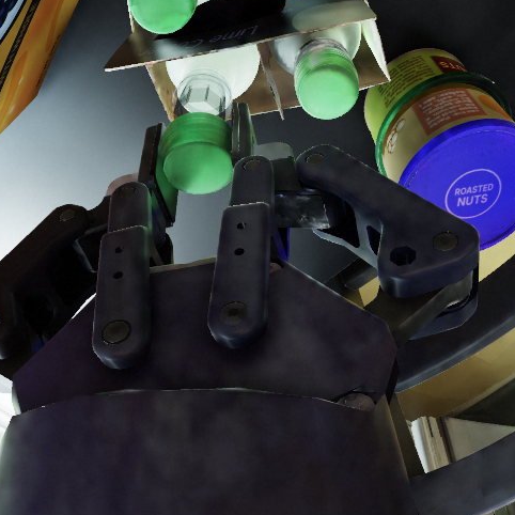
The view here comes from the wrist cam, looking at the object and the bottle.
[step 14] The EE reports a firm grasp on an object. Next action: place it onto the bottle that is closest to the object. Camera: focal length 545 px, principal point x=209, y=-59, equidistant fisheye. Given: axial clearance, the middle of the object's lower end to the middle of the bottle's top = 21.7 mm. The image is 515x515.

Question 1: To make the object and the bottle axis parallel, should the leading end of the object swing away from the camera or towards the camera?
Away
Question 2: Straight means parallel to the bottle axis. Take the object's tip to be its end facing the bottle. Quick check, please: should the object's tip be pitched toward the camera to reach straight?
No
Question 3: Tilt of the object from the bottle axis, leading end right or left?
Left
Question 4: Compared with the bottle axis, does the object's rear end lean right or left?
Right
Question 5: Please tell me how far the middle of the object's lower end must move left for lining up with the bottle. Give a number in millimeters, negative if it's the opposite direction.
1
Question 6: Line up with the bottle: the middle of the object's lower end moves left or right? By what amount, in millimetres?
Left, 1 mm
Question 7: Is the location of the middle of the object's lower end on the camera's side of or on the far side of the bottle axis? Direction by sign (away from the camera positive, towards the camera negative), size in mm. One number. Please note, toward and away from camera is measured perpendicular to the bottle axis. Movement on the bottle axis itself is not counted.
-4
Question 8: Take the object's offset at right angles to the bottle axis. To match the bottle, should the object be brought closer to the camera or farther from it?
Farther
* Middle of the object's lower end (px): x=198, y=139
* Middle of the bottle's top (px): x=198, y=121
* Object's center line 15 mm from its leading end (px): x=199, y=164
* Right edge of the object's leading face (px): x=233, y=143
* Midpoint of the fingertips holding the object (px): x=200, y=135
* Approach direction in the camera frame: [0.08, -0.16, 0.98]
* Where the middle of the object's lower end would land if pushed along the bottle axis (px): x=203, y=112
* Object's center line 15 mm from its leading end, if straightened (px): x=193, y=160
